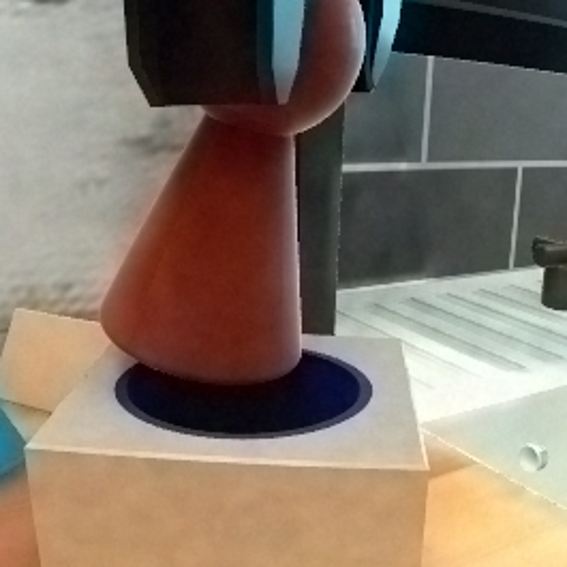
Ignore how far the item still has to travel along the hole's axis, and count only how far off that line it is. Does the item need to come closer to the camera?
Yes.

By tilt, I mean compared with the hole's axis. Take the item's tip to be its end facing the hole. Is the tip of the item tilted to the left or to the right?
The tip is tilted to the left.

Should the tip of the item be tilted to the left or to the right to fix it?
The tip should be tilted to the right.

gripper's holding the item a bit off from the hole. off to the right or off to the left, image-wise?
to the left

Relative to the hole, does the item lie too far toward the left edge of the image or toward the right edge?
It lies too far toward the left edge.

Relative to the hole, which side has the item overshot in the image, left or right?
Left

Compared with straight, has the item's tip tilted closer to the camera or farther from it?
Farther from the camera.

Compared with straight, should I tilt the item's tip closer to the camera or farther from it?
Closer to the camera.

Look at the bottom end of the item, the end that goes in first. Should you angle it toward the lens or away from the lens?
toward
